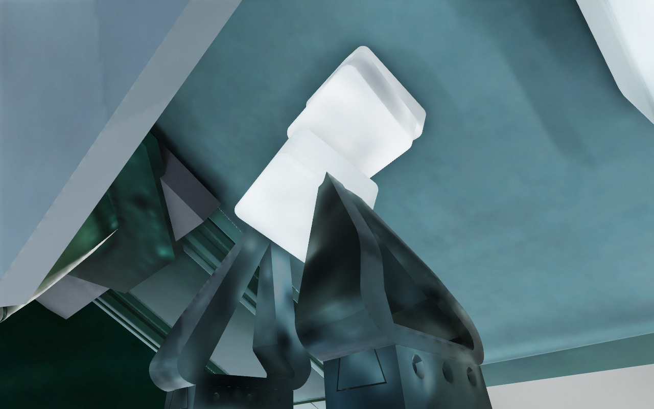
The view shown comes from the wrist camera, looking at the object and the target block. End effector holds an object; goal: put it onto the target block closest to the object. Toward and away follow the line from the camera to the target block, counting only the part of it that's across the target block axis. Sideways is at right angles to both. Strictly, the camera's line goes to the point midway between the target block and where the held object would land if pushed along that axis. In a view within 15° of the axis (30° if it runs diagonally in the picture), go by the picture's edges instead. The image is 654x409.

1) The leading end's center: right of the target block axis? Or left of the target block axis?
left
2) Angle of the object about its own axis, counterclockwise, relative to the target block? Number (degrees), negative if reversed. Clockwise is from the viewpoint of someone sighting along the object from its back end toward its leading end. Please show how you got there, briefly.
Across its leading end, its midline runs from [274, 155] to [351, 214]
Matched to the target block, that would run from [277, 152] to [348, 216]
So it's rolled about 6° counterclockwise
Answer: +6
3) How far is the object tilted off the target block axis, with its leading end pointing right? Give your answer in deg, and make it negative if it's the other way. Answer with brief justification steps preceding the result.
Leading end at [314, 185]
20 mm back along its center line: [298, 214]
If it were straight, that would be at [297, 212]
The difference has a component of 2.3 px right
At about 2.67 px/mm, that's 2.3 / 2.67 = 0.9 mm
Its back end leans asin(0.9 / 20) = 3° that way, so its leading end points left
Answer: -3
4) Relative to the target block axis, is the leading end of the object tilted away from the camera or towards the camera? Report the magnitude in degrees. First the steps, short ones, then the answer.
If it were straight, the object would be seen about 37° from end-on
It's seen about 39° from end-on
Its back end leans 39 - 37 = 2° away from the camera, so its leading end points towards the camera
Answer: 2 degrees towards
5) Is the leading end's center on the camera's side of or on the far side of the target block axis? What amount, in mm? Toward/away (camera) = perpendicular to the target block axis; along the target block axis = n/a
23.0 mm to the far side
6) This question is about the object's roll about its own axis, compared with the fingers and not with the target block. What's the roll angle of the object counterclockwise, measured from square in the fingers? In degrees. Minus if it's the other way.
+11
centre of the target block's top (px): [345, 137]
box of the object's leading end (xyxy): [253, 121, 382, 236]
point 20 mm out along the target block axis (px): [331, 160]
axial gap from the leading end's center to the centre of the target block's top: 7.0 mm
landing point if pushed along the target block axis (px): [319, 177]
